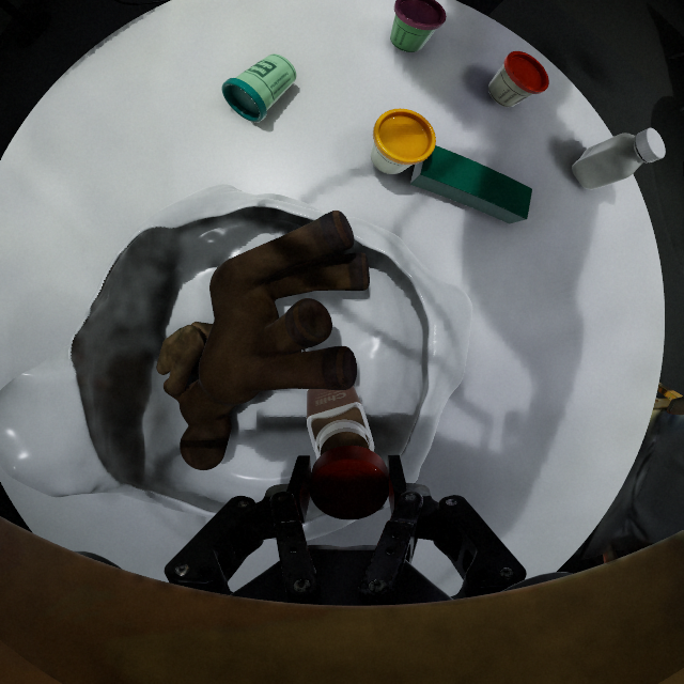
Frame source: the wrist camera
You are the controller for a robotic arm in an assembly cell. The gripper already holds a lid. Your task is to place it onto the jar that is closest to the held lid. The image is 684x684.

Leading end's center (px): (349, 476)
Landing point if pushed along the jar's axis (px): (344, 453)
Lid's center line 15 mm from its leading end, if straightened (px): (352, 490)
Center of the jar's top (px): (345, 454)
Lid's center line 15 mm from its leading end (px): (349, 492)
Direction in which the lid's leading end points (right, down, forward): [0.05, -0.24, 0.97]

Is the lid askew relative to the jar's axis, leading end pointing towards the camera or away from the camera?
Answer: Towards
